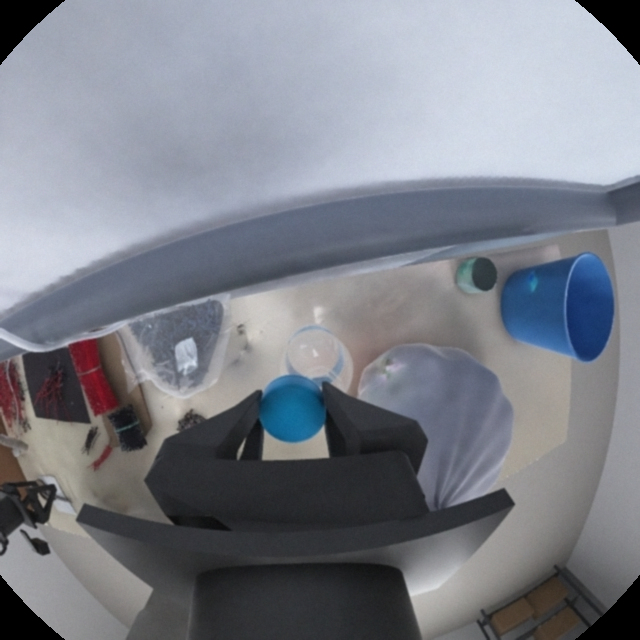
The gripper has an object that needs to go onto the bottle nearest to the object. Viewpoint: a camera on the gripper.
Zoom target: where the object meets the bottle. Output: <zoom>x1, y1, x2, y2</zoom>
<zoom>220, 320, 370, 470</zoom>
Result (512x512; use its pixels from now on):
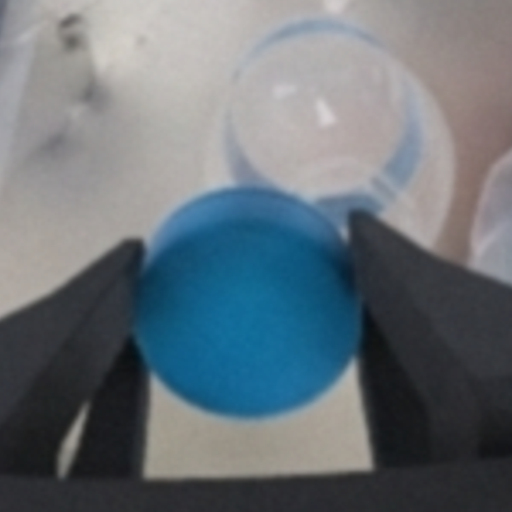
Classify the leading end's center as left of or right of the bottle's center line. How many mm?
16.6 mm left
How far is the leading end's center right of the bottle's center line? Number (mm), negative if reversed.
-16.6
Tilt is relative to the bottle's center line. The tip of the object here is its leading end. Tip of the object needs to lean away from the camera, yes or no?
Yes
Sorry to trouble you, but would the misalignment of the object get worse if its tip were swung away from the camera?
No
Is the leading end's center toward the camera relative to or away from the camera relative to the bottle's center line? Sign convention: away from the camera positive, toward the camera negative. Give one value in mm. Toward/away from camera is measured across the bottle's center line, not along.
-7.0
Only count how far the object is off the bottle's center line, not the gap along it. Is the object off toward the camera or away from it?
toward
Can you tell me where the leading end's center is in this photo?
(249, 284)
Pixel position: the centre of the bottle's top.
(346, 253)
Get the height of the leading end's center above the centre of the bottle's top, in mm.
33.5
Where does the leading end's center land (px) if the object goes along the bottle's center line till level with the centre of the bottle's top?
(255, 222)
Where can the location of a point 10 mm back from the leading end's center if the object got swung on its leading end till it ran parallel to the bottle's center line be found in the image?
(246, 308)
